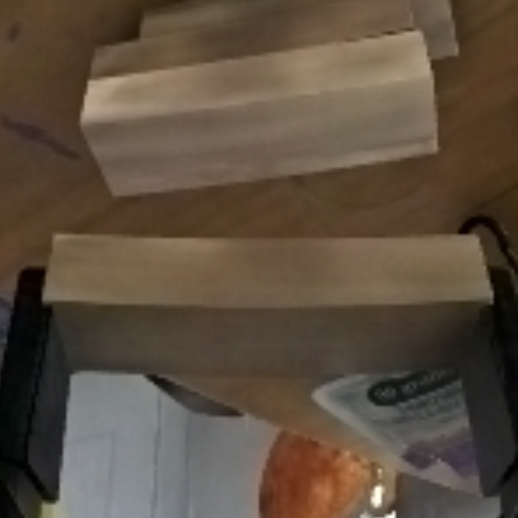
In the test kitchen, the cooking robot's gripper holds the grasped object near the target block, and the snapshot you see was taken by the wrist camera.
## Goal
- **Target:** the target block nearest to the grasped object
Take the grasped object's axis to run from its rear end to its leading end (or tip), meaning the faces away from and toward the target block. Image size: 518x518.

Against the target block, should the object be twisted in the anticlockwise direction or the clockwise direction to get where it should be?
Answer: anticlockwise
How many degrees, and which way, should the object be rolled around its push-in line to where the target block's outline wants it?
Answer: 12° counterclockwise.
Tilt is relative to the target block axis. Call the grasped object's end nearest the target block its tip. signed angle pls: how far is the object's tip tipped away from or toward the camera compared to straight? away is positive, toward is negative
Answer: +2°
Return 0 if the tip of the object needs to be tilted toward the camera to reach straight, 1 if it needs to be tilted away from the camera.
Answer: 0
